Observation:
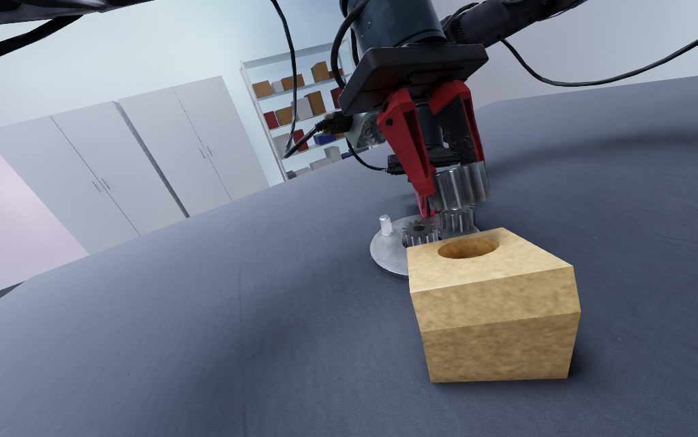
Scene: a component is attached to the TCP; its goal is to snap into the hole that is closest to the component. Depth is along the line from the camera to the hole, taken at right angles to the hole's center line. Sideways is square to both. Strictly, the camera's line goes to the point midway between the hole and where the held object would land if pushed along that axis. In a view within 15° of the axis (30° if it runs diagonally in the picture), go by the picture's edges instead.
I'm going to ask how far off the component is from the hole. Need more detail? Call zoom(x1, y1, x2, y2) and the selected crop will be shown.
zoom(400, 140, 540, 280)
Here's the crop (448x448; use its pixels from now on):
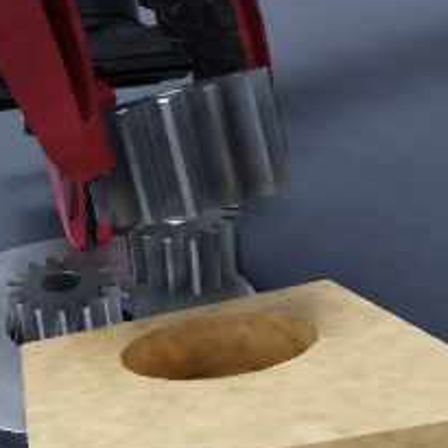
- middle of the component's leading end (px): [191, 200]
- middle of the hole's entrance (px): [213, 344]
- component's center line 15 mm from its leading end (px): [176, 137]
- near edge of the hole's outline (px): [221, 378]
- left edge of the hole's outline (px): [119, 357]
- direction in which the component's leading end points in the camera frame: [0.29, 0.95, 0.12]
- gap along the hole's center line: 0.0358 m
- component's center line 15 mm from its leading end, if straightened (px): [176, 137]
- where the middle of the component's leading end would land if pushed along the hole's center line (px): [224, 344]
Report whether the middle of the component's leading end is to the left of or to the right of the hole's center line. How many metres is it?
0.0023 m right
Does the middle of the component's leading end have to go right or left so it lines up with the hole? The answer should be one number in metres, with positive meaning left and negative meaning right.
+0.0023
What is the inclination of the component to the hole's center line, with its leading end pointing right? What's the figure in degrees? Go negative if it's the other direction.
+1
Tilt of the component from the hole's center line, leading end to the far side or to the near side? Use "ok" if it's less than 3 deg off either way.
ok
